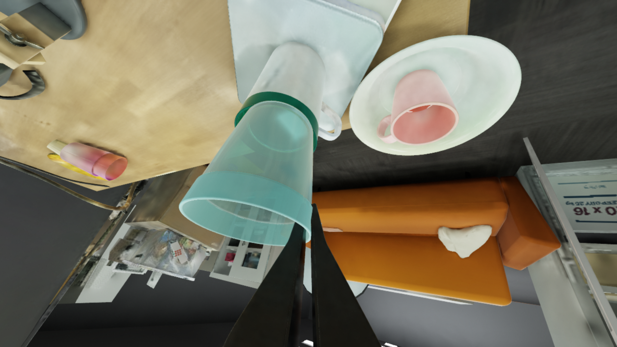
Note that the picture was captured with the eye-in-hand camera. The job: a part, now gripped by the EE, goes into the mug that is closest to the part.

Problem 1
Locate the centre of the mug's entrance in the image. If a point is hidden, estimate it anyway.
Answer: (276,138)
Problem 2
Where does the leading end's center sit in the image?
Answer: (279,129)
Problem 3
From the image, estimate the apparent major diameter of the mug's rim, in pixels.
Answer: 82
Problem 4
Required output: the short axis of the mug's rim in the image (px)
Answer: 49
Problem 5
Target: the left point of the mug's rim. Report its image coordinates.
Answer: (235,124)
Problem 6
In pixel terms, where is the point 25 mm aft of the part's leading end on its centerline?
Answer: (272,152)
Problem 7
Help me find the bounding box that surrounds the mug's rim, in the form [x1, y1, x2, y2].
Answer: [236, 106, 315, 160]
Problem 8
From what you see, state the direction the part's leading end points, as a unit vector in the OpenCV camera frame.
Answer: [0.14, -0.82, 0.55]
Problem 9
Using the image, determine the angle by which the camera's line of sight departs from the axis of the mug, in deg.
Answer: 53.4
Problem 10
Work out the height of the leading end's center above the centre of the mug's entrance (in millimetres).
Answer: 3.2
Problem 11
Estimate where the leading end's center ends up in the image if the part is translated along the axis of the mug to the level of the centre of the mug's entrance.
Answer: (280,126)
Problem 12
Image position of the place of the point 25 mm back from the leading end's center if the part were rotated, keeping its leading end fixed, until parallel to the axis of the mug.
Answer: (271,153)
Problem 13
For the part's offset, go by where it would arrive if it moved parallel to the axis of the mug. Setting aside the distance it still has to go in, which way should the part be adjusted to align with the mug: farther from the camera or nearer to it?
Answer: Farther
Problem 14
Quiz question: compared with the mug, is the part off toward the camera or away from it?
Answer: Toward it
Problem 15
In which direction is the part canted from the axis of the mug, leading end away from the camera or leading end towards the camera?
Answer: away
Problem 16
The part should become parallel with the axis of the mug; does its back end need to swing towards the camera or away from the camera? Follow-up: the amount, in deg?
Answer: 4.1° away
